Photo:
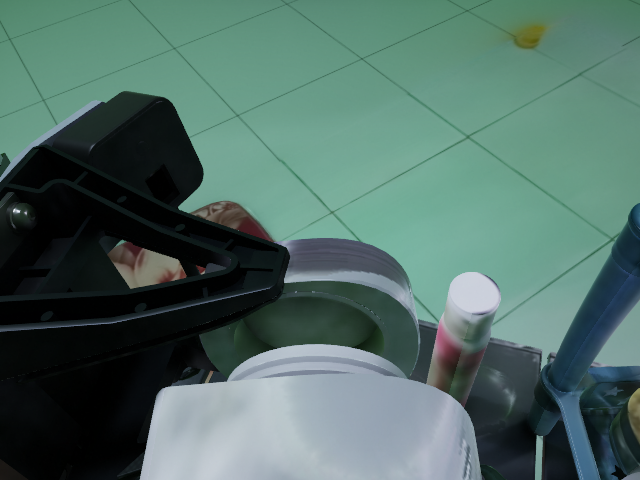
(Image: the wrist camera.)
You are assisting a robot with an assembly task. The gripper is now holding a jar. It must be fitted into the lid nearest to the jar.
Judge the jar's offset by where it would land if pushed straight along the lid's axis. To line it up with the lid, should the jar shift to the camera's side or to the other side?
the other side
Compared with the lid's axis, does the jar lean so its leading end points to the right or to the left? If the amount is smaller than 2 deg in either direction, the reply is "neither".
neither
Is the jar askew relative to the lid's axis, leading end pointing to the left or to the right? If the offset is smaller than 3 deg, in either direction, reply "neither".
neither
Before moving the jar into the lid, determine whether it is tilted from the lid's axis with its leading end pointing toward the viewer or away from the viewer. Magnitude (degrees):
Toward, 3 deg
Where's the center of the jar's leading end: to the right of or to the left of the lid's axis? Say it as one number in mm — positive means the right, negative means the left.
2.5
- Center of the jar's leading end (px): [318, 395]
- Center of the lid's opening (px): [309, 346]
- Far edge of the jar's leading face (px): [315, 435]
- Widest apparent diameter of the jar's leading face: 185 px
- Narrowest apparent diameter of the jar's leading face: 90 px
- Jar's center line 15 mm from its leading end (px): [317, 474]
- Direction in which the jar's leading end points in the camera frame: [0.01, -0.72, 0.70]
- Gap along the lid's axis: 25.0 mm
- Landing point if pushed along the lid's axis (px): [321, 297]
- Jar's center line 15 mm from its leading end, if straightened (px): [315, 472]
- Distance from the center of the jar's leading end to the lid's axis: 19.2 mm
